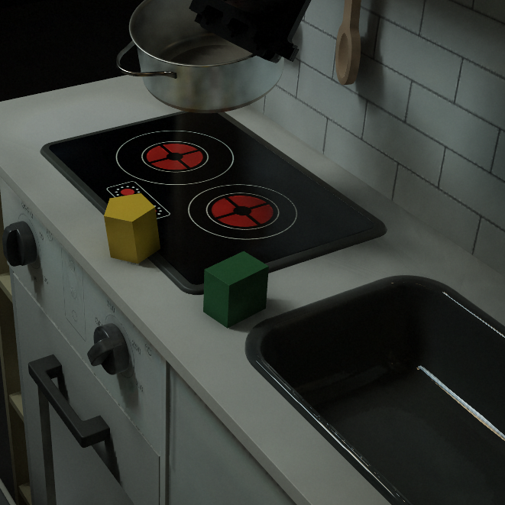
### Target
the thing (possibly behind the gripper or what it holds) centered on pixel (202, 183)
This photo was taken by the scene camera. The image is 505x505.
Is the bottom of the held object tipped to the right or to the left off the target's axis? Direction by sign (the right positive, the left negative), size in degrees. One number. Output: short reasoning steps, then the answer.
Bottom at [213, 75]
30 mm back along its center line: [210, 43]
If it were straight, that would be at [214, 39]
The difference has a component of 3.6 px to the left
At about 1.29 px/mm, that's 3.6 / 1.29 = 2.8 mm
Its upper end leans asin(2.8 / 30) = 5° that way, so its bottom points to the right
Final answer: +5
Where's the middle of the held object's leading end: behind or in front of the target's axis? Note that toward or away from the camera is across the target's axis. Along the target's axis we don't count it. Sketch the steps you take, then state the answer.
Bottom at [213, 75], target at [202, 183]
Gap along the axis ≈ 110.8 mm
Pushed straight on, it lands at [209, 197]
Its miss has a component of 14.0 px toward the viewer
Scale that way ≈ 0.57 px/mm
Offset = 14.0 / 0.57 = 24.6 mm
Final answer: in front
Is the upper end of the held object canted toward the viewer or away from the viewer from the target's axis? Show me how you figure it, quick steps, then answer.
Bottom at [213, 75]
30 mm back along its center line: [210, 43]
If it were straight, that would be at [214, 39]
The difference has a component of 3.0 px toward the viewer
At about 0.48 px/mm, that's 3.0 / 0.48 = 6.2 mm
Its upper end leans asin(6.2 / 30) = 12° that way, so its bottom points away from the viewer
Final answer: toward
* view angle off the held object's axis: 55 degrees
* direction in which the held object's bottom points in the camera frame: [0.09, 0.69, 0.72]
